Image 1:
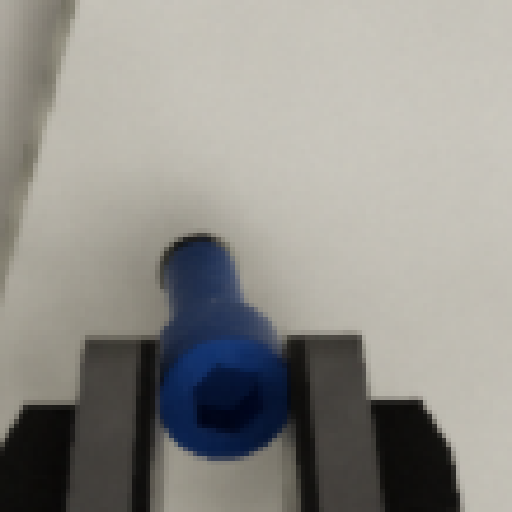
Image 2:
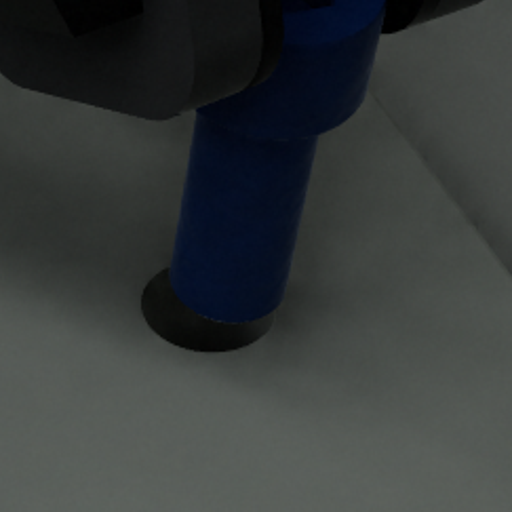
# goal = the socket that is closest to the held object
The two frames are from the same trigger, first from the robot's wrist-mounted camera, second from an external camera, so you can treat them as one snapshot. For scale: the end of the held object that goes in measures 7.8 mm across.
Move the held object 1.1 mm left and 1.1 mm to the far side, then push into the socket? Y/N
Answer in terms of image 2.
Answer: No. Swing the held object's back end 5° left and 4° to the far side, pivoting on its leading end. Then make that move, and push it straight in.
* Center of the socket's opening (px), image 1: [198, 271]
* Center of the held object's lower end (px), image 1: [200, 272]
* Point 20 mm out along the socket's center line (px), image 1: [221, 378]
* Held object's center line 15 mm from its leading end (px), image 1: [213, 338]
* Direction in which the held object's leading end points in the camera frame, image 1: [-0.10, -0.21, 0.97]
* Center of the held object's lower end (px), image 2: [227, 283]
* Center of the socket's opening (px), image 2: [209, 302]
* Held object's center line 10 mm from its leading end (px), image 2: [247, 176]
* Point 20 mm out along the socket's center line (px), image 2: [222, 68]
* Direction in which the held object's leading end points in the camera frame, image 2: [-0.12, 0.71, 0.69]
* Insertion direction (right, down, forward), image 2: [-0.03, 0.76, 0.65]
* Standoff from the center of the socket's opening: 2.8 mm
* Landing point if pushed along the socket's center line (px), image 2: [225, 314]
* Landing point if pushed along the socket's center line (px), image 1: [197, 259]
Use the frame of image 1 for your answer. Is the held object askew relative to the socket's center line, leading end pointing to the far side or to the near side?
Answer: Far side
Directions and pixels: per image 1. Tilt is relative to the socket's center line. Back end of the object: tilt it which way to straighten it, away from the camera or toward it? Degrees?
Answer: Away from the camera, 6°
